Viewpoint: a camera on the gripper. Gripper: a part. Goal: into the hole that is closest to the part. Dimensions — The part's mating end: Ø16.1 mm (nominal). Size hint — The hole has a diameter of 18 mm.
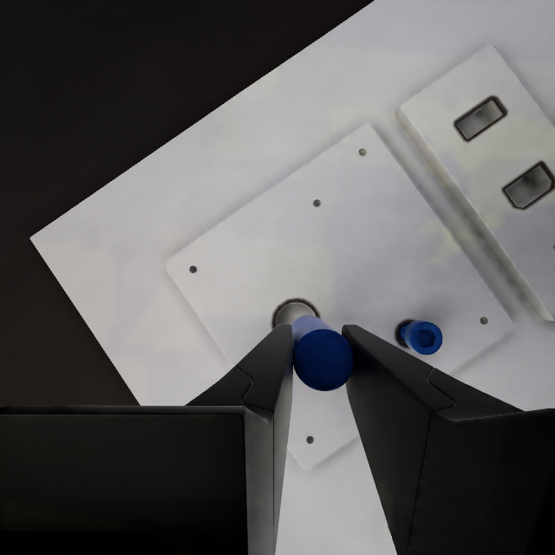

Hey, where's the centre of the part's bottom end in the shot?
(308, 335)

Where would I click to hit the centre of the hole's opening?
(296, 322)

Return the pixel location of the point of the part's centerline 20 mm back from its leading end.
(313, 343)

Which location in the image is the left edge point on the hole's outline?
(275, 322)

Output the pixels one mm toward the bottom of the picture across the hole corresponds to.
2.3

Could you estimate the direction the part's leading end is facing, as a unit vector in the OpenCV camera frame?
[0.01, 0.04, 1.00]

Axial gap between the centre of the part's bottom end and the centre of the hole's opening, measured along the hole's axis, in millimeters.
Unclear from nearly end-on: about 6 to 23 mm. A side view would settle it.

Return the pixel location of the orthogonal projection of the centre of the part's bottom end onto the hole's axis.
(297, 326)

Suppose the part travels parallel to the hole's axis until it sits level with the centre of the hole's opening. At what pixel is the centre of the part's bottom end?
(306, 330)

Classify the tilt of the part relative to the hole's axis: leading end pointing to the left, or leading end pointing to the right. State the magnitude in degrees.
Left, 1°

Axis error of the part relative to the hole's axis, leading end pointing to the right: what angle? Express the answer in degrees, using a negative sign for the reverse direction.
-1

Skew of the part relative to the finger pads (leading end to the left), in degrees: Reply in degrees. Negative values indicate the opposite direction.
-1

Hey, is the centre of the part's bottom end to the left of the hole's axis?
No

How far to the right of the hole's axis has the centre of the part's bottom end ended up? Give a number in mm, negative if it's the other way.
4

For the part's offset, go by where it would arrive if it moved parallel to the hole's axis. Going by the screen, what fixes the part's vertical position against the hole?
Bring it higher

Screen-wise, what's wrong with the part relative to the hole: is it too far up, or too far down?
It's too far down on the screen.

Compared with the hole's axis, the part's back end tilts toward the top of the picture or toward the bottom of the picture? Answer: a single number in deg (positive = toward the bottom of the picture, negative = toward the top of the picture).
0
